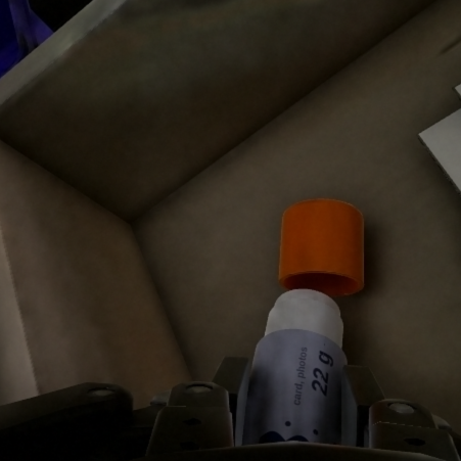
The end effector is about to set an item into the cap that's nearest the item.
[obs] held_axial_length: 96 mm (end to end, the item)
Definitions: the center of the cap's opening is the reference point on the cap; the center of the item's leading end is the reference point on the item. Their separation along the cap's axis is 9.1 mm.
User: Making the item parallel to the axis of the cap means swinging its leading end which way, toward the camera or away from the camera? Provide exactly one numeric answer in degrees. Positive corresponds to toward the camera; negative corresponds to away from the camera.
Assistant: 27
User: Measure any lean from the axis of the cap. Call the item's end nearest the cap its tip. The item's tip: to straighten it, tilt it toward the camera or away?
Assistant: Toward, by 27°.
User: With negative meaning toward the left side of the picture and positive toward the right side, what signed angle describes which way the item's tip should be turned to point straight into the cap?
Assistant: -4°
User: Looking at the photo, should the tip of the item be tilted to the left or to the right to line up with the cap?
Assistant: To the left.
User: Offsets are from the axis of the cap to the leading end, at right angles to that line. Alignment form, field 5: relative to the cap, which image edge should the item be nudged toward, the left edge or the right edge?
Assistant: Right edge
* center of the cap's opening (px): (320,285)
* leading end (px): (306,311)
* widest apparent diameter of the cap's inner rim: 76 px
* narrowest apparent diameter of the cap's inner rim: 23 px
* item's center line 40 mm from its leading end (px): (291,425)
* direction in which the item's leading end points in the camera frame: [0.21, -0.65, 0.73]
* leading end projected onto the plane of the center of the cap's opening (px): (307,284)
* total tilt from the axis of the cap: 27 degrees
